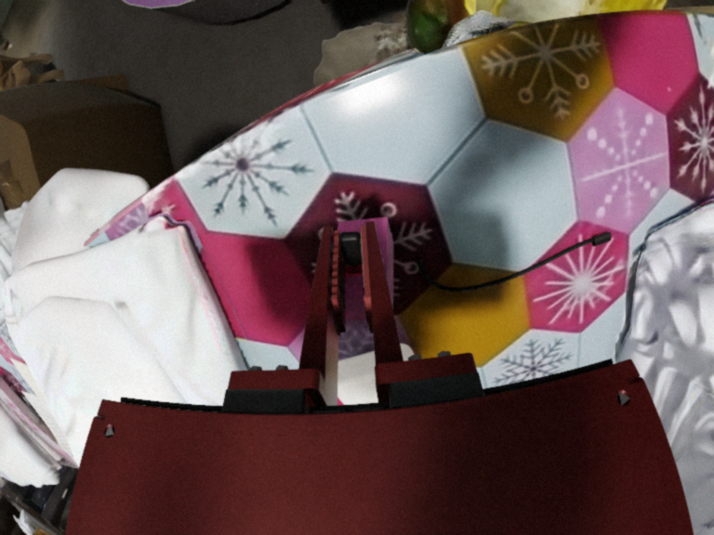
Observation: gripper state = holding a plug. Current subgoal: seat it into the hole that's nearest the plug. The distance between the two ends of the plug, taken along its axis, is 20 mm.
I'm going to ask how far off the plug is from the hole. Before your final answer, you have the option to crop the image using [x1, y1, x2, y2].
[320, 210, 420, 310]
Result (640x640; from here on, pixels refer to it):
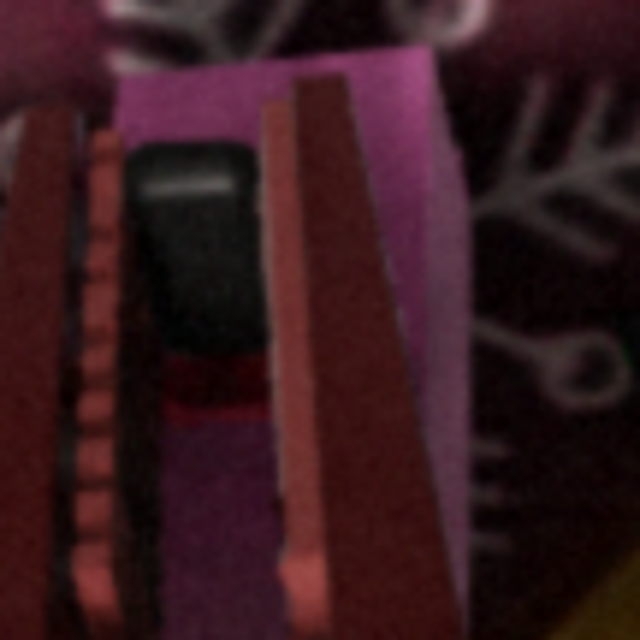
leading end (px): [222, 338]
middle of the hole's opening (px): [254, 348]
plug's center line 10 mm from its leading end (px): [205, 248]
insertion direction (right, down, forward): [0.22, 0.56, 0.80]
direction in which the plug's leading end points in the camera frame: [0.12, 0.63, 0.77]
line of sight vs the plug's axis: 41°
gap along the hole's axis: 2.2 mm
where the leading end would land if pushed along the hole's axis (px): [229, 354]
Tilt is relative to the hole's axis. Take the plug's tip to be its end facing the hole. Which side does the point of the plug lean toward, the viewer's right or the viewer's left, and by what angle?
The viewer's left, 7°
